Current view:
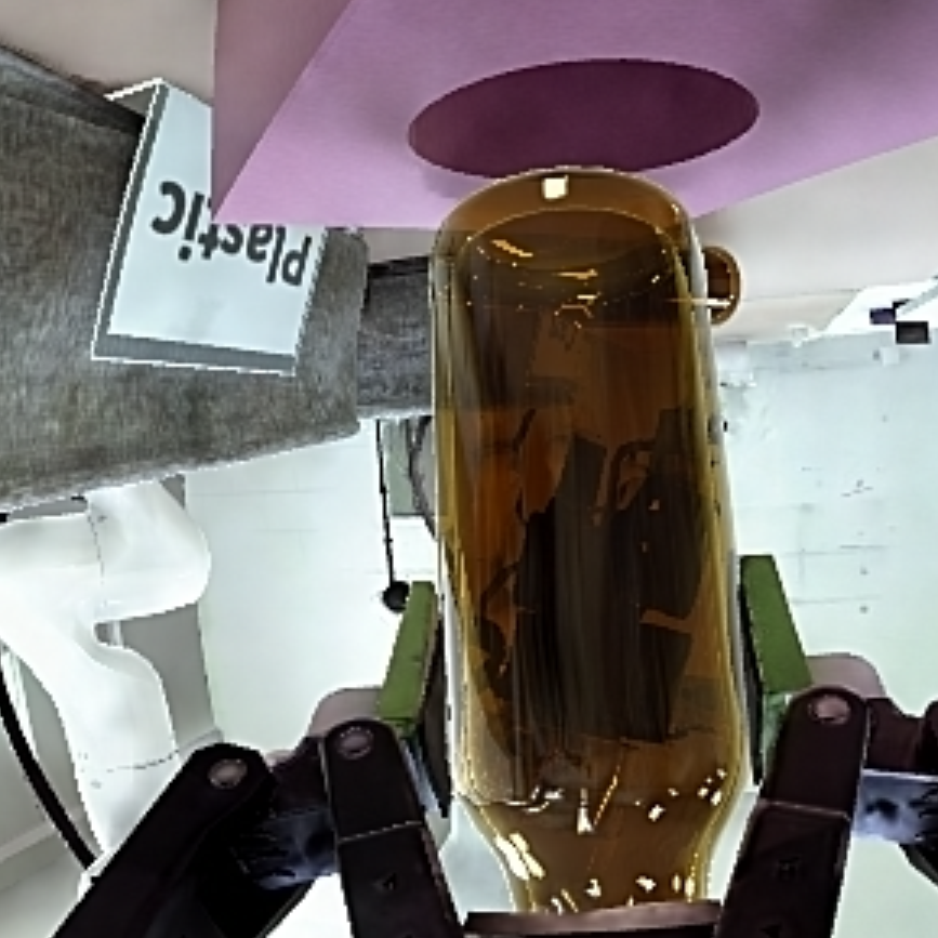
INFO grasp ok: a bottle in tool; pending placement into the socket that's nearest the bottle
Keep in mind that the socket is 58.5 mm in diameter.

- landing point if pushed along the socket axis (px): (559, 182)
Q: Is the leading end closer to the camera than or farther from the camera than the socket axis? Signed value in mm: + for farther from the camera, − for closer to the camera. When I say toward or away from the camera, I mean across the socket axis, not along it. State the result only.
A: +31
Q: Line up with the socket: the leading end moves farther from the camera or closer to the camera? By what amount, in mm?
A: 31 mm closer
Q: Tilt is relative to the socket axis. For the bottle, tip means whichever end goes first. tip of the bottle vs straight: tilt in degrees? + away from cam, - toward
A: +15°
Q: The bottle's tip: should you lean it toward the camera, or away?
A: toward
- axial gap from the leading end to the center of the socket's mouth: 9 mm
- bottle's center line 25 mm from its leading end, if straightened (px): (573, 350)
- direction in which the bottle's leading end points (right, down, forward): [-0.07, -0.96, 0.28]
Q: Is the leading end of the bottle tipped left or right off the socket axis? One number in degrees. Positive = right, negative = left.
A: 0
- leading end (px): (563, 226)
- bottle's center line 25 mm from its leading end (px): (572, 342)
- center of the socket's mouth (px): (583, 130)
